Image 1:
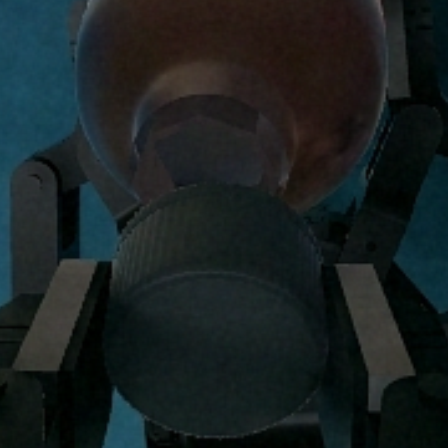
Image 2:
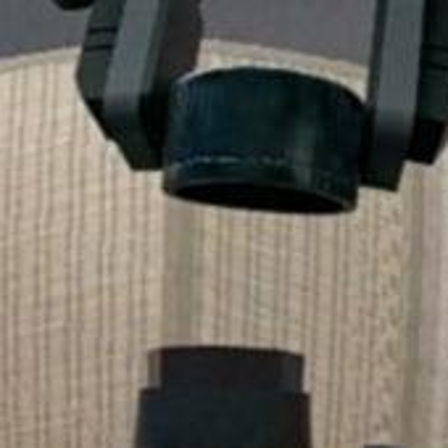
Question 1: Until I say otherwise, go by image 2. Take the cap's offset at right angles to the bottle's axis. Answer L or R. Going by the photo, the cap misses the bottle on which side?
R
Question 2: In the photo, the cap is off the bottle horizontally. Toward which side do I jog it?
The left side
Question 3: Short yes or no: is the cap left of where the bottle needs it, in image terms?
No
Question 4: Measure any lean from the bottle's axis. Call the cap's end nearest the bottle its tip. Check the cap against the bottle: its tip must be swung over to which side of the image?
Right
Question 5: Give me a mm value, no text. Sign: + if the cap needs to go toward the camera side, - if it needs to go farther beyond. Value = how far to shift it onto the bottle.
-1.2
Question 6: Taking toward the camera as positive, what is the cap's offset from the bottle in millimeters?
1.2 mm
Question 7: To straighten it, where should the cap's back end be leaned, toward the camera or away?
It should be leaned away from the camera.
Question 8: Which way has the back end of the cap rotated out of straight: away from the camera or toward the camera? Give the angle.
Toward the camera, 7°
